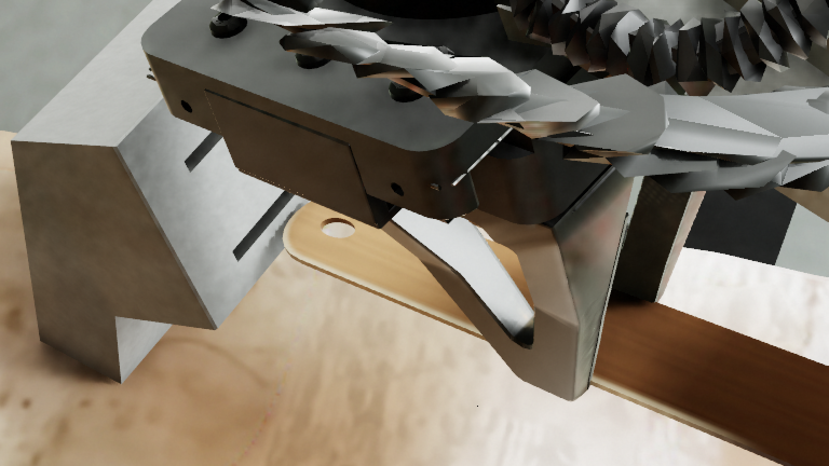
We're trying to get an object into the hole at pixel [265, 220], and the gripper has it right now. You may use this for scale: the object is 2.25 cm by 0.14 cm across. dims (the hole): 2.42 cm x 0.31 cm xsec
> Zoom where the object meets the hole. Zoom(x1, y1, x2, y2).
zoom(190, 50, 540, 400)
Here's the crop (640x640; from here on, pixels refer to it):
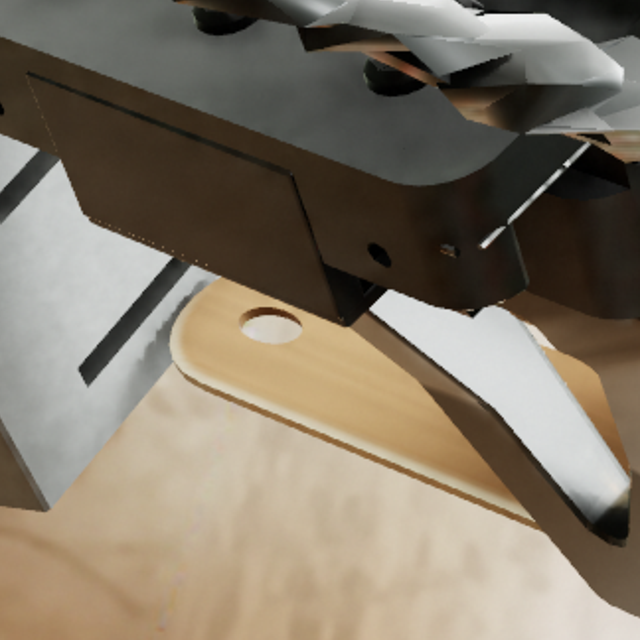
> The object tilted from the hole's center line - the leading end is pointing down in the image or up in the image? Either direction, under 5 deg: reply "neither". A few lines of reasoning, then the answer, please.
Leading end at [196, 300]
30 mm back along its center line: [374, 370]
If it were straight, that would be at [393, 316]
The difference has a component of 54.8 px down in the image
At about 8.63 px/mm, that's 54.8 / 8.63 = 6.3 mm
Its tail end leans asin(6.3 / 30) = 12° that way, so its leading end points up in the image
Final answer: up
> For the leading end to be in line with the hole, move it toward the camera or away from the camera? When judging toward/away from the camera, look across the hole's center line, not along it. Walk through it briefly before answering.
Leading end at [196, 300], hole at [138, 312]
Gap along the axis ≈ 1.5 mm
Pushed straight in, it lands at [187, 299]
Its miss has a component of 47.4 px away from the camera
Scale that way ≈ 5.51 px/mm
Offset = 47.4 / 5.51 = 8.6 mm
Final answer: toward
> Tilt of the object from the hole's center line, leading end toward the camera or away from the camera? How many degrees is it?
away, 3 deg
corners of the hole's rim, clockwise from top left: [187, 239], [197, 258], [87, 388], [77, 368]
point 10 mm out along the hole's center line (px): [202, 318]
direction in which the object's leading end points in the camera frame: [-0.72, -0.28, 0.63]
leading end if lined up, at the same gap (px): [148, 313]
